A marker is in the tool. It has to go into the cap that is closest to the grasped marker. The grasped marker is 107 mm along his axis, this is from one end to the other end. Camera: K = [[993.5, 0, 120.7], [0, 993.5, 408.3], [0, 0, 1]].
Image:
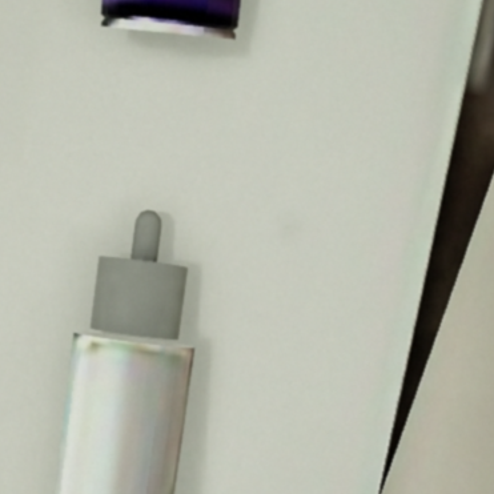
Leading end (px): [150, 210]
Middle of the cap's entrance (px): [167, 32]
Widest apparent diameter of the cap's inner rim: 113 px
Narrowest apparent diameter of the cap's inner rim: 1 px
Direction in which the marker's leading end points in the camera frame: [0.13, -0.99, -0.11]
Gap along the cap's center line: 17.1 mm
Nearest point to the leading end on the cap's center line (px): [149, 214]
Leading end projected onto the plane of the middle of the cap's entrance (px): [168, 32]
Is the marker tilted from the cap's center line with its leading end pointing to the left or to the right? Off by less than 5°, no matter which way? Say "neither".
neither
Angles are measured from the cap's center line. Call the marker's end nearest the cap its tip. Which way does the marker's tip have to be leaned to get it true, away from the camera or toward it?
Toward
